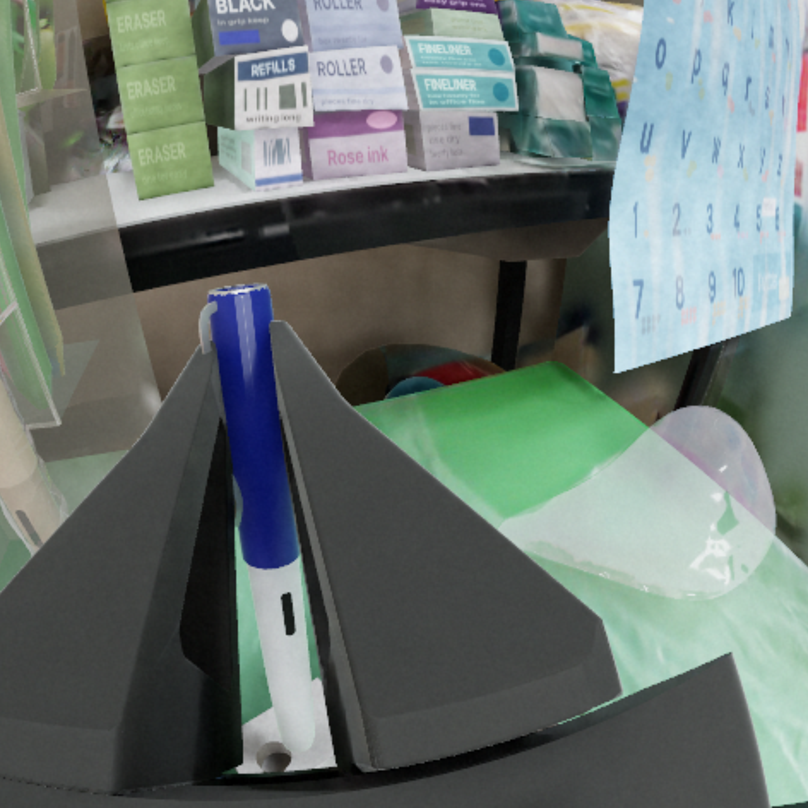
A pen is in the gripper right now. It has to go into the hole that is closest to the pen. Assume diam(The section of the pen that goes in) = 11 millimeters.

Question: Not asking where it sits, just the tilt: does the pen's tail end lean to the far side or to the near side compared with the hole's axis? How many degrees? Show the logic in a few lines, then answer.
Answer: If it were straight, the pen would be seen about 17° from end-on
It's seen about 33° from end-on
Its tail end leans 33 - 17 = 16° to the far side, so its leading end points to the near side
Answer: Far side, 16°

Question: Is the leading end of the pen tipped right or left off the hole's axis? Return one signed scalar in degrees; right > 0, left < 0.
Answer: -5
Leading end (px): [298, 743]
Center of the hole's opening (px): [273, 756]
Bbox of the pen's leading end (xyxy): [283, 731, 313, 754]
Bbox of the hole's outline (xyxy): [256, 741, 291, 772]
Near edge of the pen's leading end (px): [303, 753]
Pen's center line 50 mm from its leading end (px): [284, 642]
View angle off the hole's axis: 16°
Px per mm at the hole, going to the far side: 2.6
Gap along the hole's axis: 16.9 mm
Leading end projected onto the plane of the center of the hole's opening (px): [302, 755]
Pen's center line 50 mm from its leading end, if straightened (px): [283, 688]
